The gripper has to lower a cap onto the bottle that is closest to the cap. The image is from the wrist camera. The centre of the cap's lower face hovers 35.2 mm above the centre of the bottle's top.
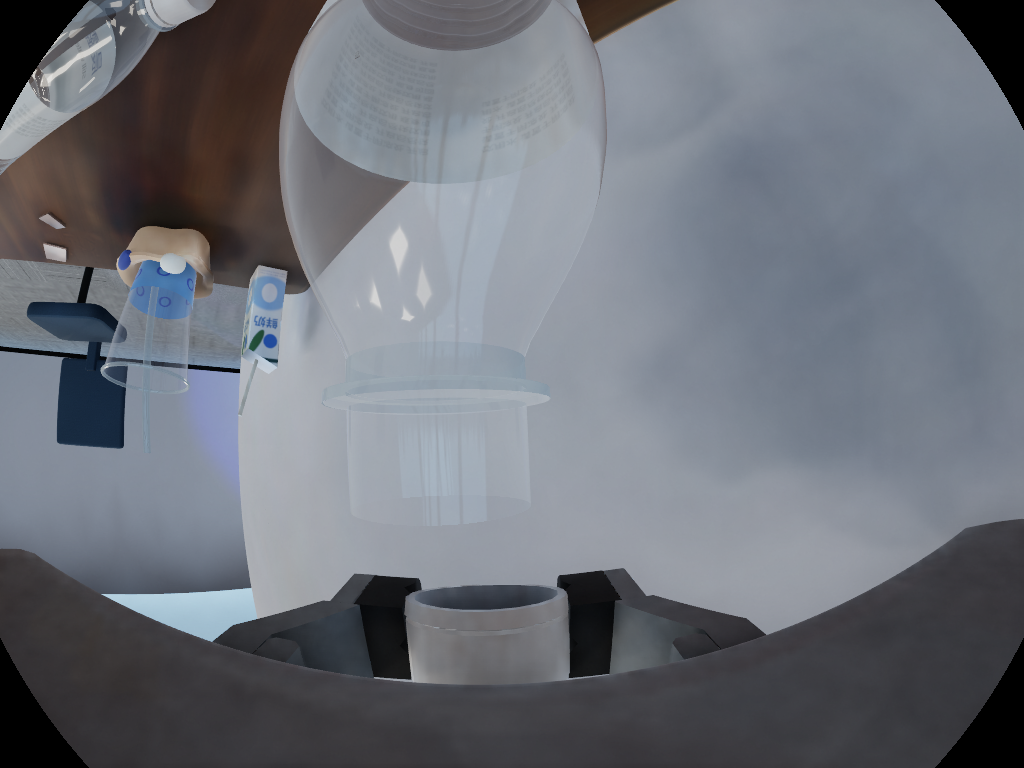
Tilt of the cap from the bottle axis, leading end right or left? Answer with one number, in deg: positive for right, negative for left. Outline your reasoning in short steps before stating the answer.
Leading end at (486, 595)
10 mm back along its center line: (488, 643)
If it were straight, that would be at (489, 639)
The difference has a component of 1.4 px left
At about 5.13 px/mm, that's 1.4 / 5.13 = 0.3 mm
Its rear end leans asin(0.3 / 10) = 2° that way, so its leading end points right
Answer: 2
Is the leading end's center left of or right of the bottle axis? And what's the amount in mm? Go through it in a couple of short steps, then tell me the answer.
Leading end at (486, 595), bottle at (436, 408)
Gap along the axis ≈ 35.2 mm
Pushed straight on, it lands at (476, 414)
Its miss has a component of 39.4 px right
Scale that way ≈ 6.03 px/mm
Offset = 39.4 / 6.03 = 6.5 mm
Answer: 6.5 mm right
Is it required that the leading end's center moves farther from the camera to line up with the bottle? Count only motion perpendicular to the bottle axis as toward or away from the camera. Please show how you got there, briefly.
Leading end at (486, 595), bottle at (436, 408)
Gap along the axis ≈ 35.2 mm
Pushed straight on, it lands at (476, 414)
Its miss has a component of 7.4 px farther from the camera
Scale that way ≈ 0.47 px/mm
Offset = 7.4 / 0.47 = 15.7 mm
Answer: no
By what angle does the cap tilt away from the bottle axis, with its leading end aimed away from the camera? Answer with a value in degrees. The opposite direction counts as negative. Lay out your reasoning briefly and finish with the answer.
If it were straight, the cap would be seen about 112° from end-on
It's seen about 100° from end-on
Its rear end leans 112 - 100 = 12° closer to the camera, so its leading end points farther from the camera
Answer: 12
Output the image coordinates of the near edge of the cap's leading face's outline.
(492, 611)
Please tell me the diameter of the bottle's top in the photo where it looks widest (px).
226
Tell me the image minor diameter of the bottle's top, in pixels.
22
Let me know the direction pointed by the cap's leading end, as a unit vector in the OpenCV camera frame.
[-0.05, -0.94, 0.35]
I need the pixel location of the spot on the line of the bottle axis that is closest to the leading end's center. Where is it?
(450, 633)
